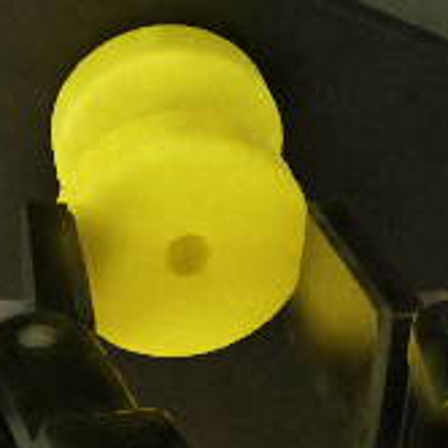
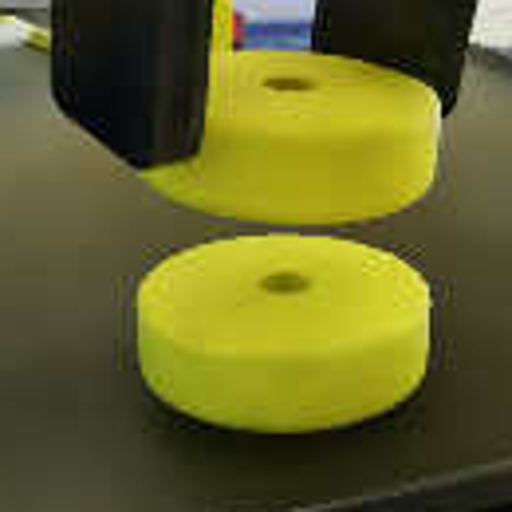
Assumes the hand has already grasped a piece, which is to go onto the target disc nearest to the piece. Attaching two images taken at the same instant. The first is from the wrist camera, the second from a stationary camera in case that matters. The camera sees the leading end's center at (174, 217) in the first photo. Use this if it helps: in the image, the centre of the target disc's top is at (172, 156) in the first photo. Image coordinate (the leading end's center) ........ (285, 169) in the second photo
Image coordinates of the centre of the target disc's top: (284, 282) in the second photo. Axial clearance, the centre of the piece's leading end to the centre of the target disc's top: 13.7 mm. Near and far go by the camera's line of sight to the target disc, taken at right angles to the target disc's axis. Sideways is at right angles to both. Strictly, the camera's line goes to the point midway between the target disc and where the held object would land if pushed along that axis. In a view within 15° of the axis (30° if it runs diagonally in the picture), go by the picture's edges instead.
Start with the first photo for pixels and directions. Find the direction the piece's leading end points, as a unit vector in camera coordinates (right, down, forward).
[-0.03, -0.44, 0.90]
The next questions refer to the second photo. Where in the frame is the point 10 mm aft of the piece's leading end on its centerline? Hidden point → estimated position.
(289, 90)
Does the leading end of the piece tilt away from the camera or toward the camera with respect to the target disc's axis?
away
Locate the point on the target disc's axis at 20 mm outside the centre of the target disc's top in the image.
(285, 125)
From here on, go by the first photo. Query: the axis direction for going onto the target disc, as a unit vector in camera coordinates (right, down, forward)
[-0.03, -0.51, 0.86]
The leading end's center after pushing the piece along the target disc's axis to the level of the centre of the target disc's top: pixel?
(159, 168)
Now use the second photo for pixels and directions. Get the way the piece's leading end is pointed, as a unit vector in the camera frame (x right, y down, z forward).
[-0.07, 0.92, 0.38]
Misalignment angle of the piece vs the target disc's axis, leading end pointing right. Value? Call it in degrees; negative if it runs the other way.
-3
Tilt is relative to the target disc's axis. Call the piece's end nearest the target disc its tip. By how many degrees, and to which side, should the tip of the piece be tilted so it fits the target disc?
3° to the right
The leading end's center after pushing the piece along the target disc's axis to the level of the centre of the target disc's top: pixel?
(284, 273)
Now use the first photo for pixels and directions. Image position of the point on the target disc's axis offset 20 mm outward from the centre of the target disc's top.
(196, 228)
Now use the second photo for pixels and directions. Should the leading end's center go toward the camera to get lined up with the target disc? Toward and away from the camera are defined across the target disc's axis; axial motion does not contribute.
yes
